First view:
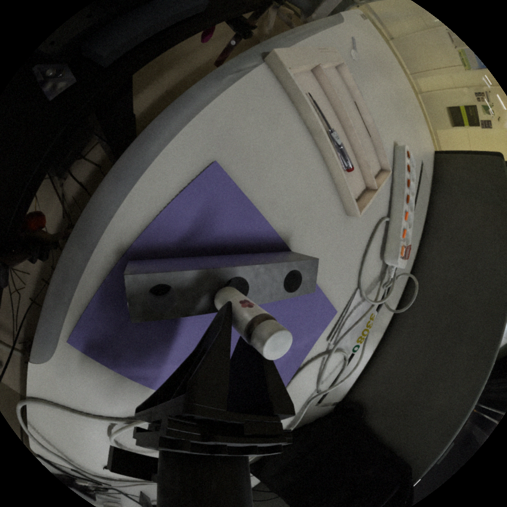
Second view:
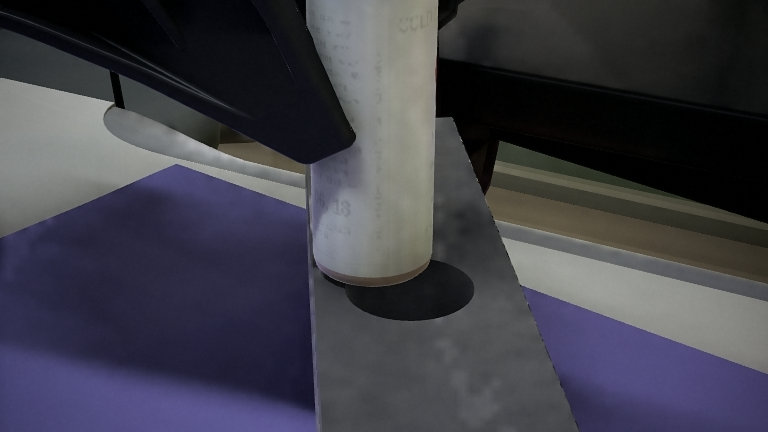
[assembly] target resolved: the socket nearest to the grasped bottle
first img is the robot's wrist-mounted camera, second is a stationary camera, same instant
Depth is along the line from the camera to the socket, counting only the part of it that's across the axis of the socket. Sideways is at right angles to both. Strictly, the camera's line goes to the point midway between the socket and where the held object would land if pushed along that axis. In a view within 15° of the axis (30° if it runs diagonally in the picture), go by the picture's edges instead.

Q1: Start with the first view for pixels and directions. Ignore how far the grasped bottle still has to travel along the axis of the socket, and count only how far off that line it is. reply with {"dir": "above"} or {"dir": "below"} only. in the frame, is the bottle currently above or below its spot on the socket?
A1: {"dir": "below"}
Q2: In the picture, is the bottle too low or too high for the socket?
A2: It's too low in the picture.
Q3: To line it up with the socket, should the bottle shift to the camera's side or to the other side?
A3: the other side
